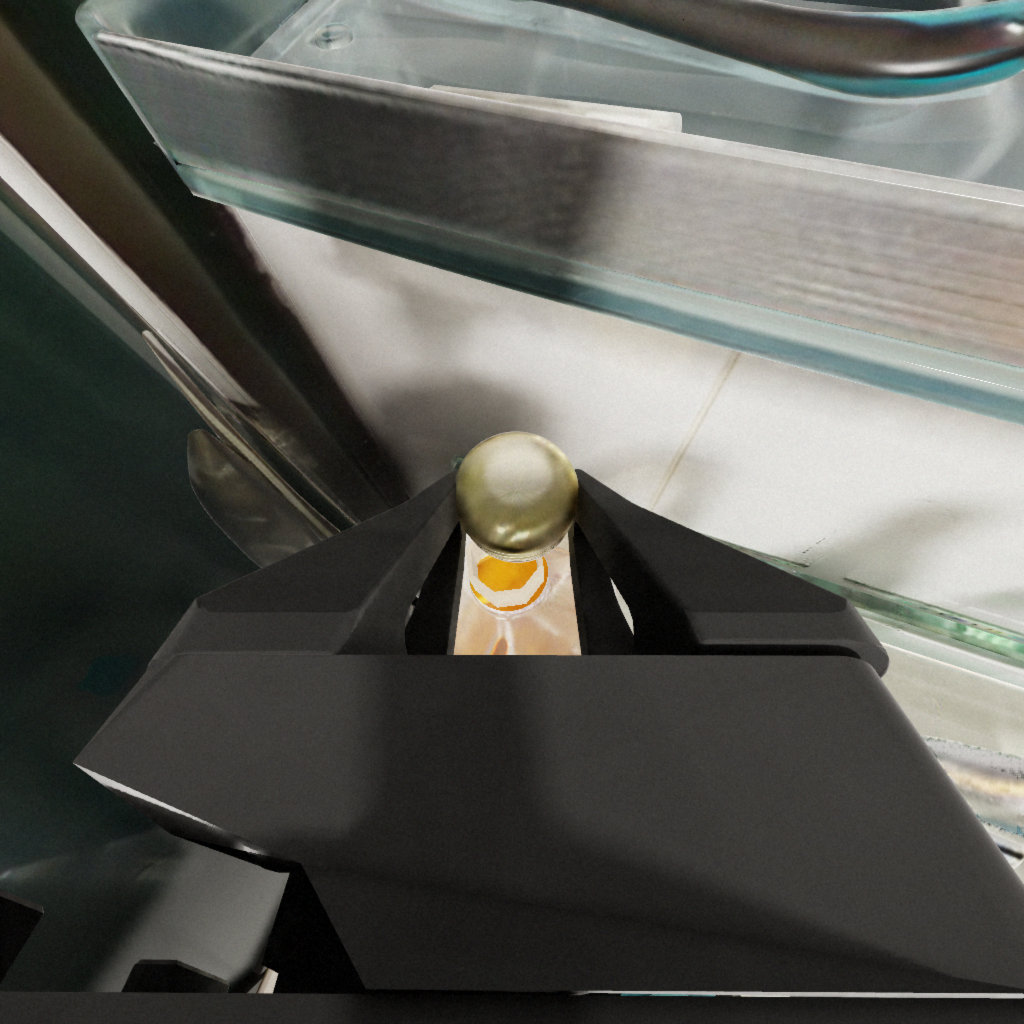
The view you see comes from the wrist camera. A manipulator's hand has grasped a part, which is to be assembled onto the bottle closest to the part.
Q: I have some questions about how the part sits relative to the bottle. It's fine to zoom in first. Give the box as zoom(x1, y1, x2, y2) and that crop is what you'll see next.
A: zoom(410, 450, 640, 680)
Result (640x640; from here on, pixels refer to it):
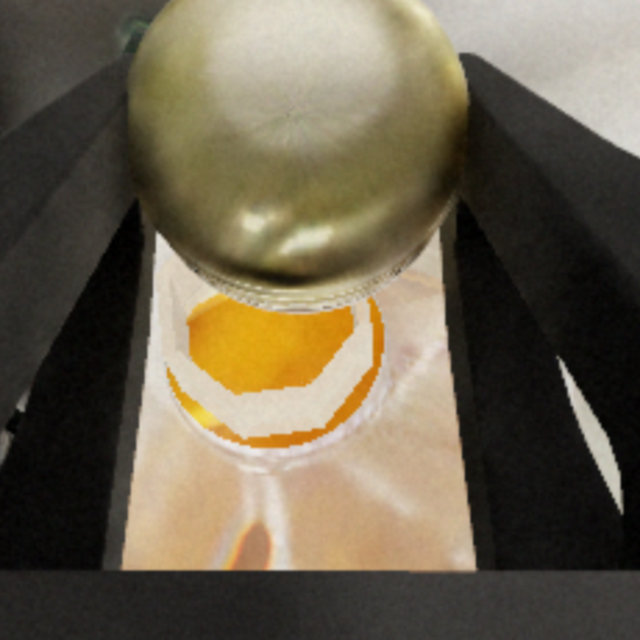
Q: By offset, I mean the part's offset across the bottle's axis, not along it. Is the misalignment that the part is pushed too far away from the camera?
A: Yes
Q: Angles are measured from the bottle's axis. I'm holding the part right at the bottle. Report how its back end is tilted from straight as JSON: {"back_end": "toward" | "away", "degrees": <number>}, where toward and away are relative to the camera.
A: {"back_end": "toward", "degrees": 15}
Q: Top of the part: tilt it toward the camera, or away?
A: Away
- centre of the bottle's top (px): (263, 298)
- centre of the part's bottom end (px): (298, 158)
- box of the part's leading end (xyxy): [144, 10, 452, 312]
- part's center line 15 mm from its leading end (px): (301, 126)
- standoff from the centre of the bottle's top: 19.4 mm
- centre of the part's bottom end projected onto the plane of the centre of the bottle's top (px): (307, 232)
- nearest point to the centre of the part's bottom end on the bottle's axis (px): (247, 232)
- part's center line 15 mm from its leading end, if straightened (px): (289, 83)
